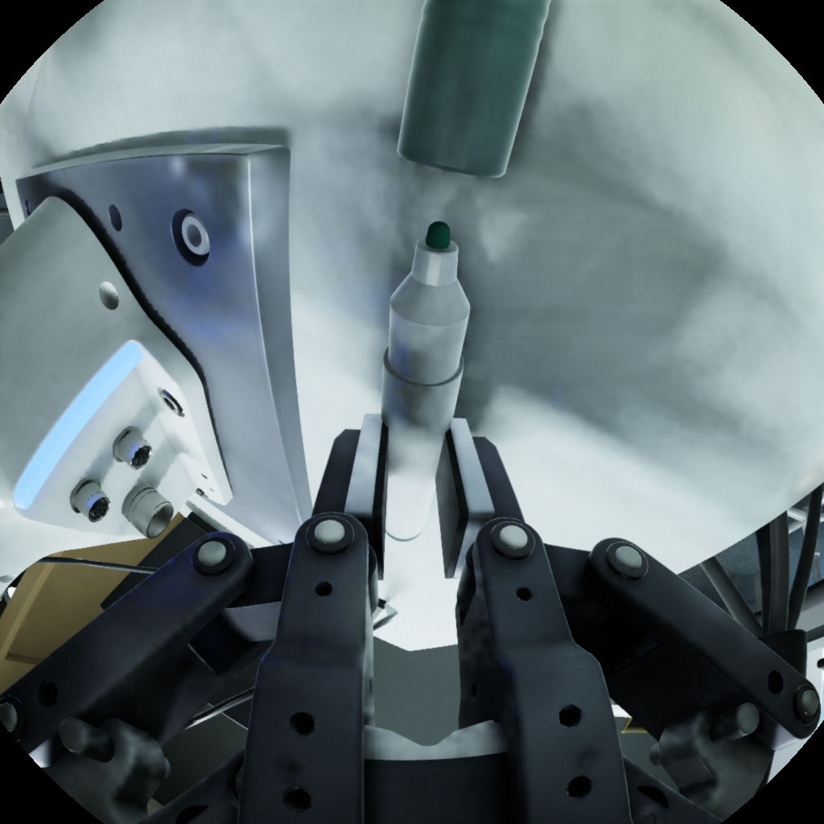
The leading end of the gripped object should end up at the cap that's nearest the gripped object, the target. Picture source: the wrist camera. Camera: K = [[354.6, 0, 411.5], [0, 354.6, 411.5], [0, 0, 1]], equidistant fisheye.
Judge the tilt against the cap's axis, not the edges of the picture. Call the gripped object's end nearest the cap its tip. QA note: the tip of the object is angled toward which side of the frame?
Left
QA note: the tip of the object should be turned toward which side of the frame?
Right
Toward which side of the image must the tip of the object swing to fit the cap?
Right
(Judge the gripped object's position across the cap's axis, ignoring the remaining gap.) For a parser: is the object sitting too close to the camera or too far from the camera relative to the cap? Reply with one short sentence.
It is too close to the camera.
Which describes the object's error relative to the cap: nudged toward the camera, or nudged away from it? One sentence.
It's nudged toward the camera.
